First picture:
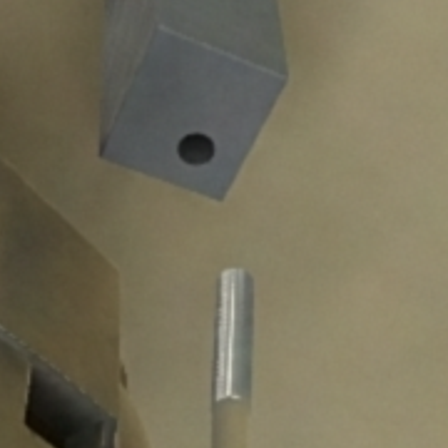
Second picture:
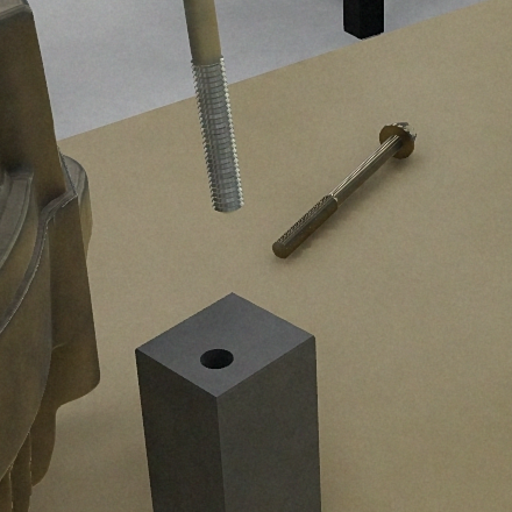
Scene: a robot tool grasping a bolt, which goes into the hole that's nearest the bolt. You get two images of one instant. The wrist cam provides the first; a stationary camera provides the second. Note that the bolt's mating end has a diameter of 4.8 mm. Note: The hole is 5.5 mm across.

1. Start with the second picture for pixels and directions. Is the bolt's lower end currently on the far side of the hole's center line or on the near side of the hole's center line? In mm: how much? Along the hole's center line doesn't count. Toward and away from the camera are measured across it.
2 mm to the near side
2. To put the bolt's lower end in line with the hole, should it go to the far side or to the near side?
far side
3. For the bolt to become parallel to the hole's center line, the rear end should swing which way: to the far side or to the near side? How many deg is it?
2° to the near side
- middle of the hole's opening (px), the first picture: [196, 149]
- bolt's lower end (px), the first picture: [235, 279]
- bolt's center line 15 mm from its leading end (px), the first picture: [232, 357]
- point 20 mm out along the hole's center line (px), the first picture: [200, 233]
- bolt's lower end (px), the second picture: [228, 208]
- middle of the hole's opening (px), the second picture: [216, 358]
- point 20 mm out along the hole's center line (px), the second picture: [208, 254]
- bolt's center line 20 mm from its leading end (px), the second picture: [211, 86]
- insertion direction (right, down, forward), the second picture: [0.06, 0.86, 0.51]
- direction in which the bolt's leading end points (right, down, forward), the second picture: [0.13, 0.87, 0.48]
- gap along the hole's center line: 29 mm
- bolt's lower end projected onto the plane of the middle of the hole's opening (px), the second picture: [239, 366]
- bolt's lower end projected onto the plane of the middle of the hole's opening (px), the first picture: [225, 153]
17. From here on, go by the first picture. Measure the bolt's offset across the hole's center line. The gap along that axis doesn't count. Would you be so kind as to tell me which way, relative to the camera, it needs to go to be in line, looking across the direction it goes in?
Toward the camera
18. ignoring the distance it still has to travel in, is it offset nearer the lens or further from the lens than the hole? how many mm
further from the lens, 1 mm
